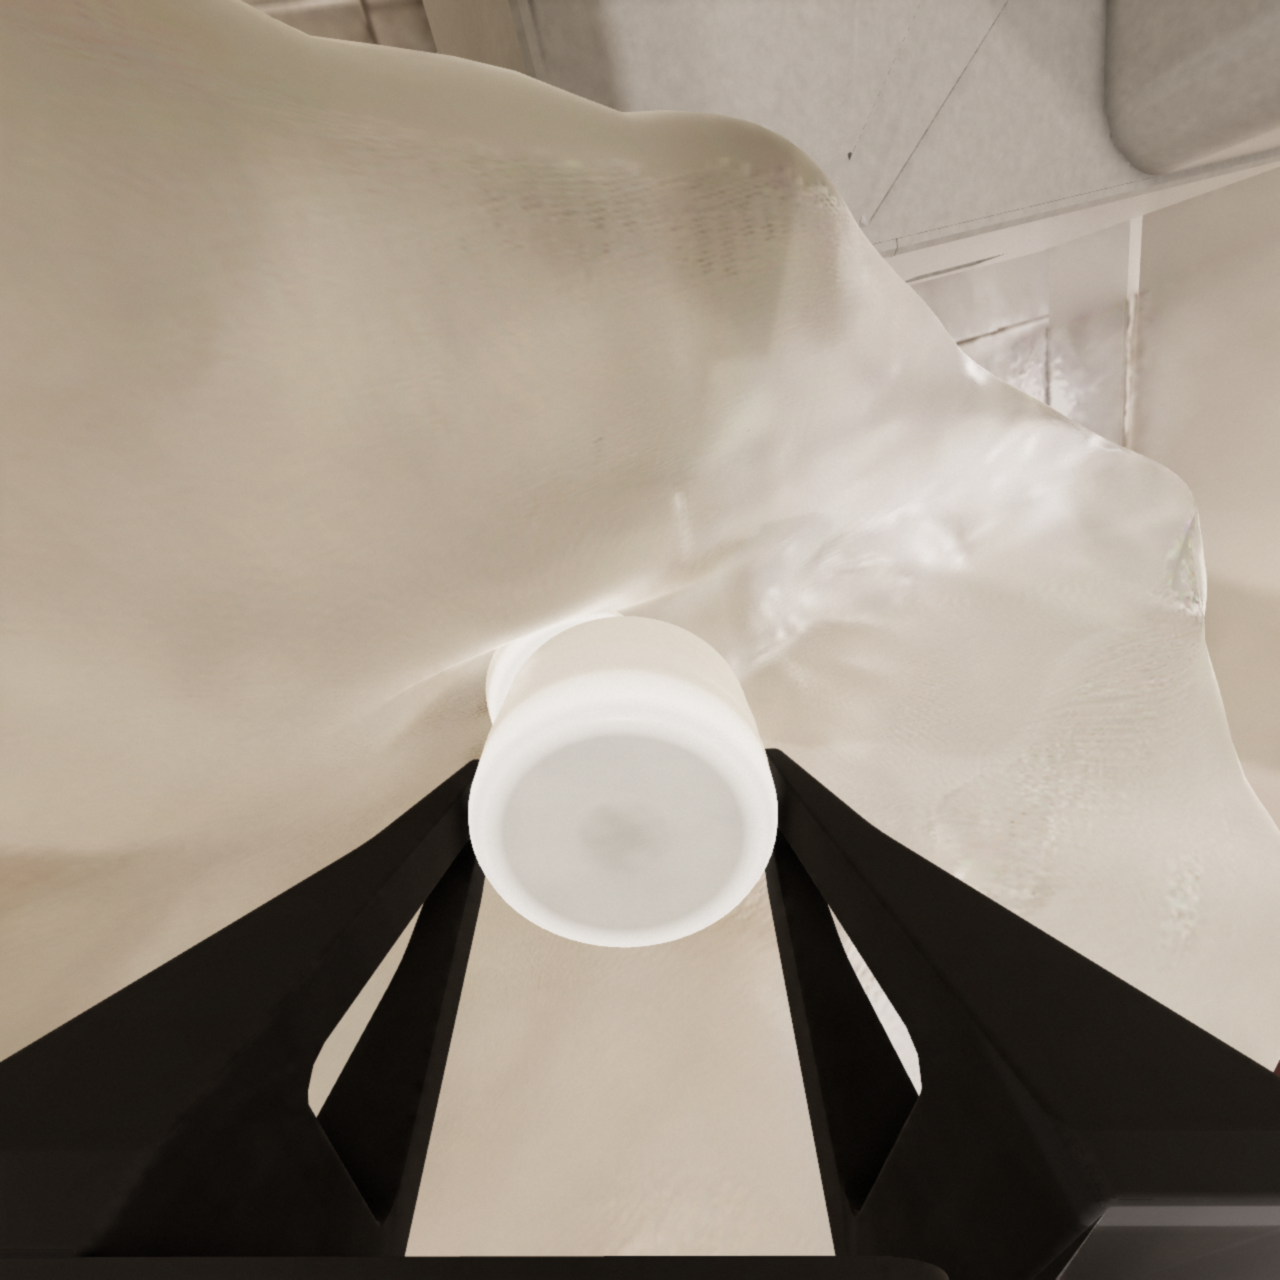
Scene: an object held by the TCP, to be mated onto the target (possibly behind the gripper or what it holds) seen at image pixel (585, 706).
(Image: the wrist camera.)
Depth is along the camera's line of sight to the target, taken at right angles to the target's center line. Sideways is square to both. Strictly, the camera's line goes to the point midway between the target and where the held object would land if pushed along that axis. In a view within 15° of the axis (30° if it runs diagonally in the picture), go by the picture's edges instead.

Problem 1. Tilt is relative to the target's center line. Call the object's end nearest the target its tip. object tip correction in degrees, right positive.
-17
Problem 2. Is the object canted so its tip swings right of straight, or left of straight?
Right
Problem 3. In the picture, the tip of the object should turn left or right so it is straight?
left
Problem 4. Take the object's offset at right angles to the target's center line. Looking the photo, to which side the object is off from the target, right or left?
Right
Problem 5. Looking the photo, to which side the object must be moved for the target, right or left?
Left
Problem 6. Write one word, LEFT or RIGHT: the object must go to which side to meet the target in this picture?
LEFT
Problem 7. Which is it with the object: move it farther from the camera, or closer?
Move it farther from the camera, 9.1 mm.
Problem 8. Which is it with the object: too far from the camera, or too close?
Too close to the camera, 9.1 mm.
